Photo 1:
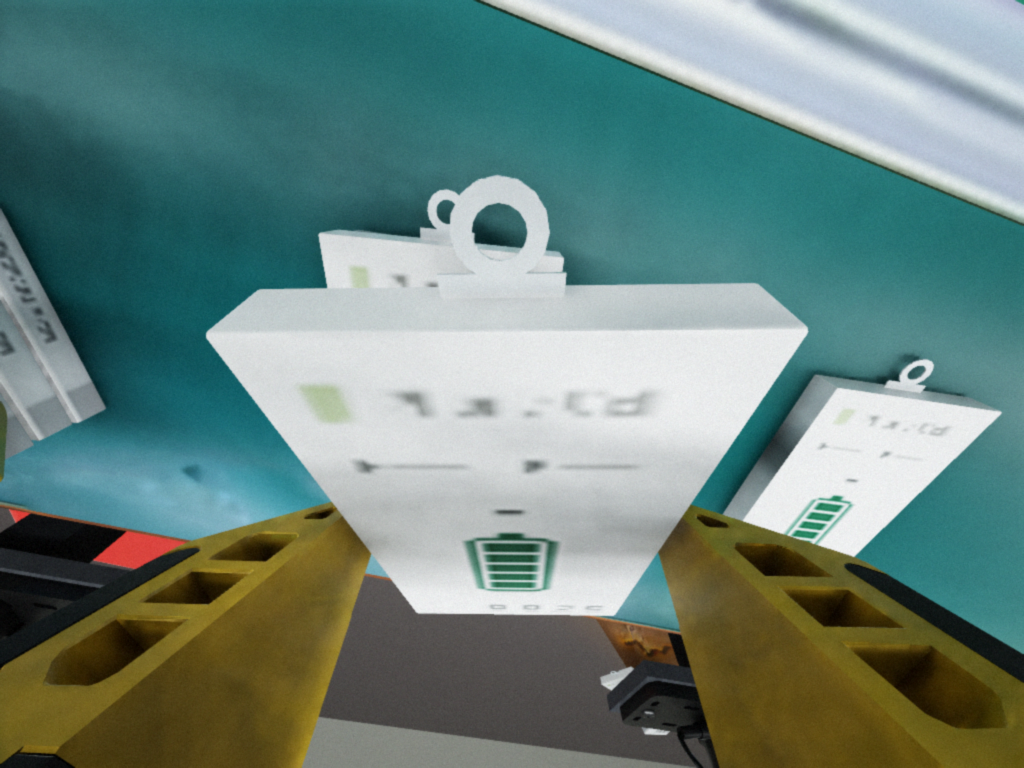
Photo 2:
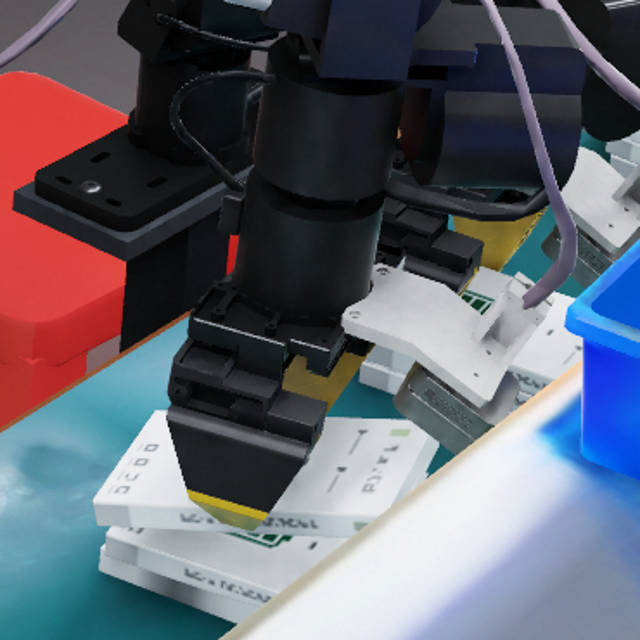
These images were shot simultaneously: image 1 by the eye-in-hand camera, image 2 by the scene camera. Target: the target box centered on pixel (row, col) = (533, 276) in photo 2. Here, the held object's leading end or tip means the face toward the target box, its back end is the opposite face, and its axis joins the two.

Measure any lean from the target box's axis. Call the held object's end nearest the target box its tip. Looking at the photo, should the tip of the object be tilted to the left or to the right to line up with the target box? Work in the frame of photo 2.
To the left.
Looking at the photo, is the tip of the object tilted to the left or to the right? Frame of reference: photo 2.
To the right.
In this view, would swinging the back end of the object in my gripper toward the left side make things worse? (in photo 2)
Yes
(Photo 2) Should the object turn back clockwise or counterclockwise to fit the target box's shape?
clockwise
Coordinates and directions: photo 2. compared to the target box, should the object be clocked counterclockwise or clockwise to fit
clockwise
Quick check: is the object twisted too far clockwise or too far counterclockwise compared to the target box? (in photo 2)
counterclockwise
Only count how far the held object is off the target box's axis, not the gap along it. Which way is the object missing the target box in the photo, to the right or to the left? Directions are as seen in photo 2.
It's missing it to the left.
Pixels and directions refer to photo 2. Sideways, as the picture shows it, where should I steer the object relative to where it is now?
Further right
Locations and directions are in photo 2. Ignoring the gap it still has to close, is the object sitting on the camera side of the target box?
Yes
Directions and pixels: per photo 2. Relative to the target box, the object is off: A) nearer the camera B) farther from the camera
A
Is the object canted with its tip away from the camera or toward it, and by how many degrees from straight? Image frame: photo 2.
Tip toward the camera, 4°
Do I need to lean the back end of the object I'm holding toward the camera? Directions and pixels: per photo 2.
Yes.
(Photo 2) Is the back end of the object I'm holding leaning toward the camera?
No.
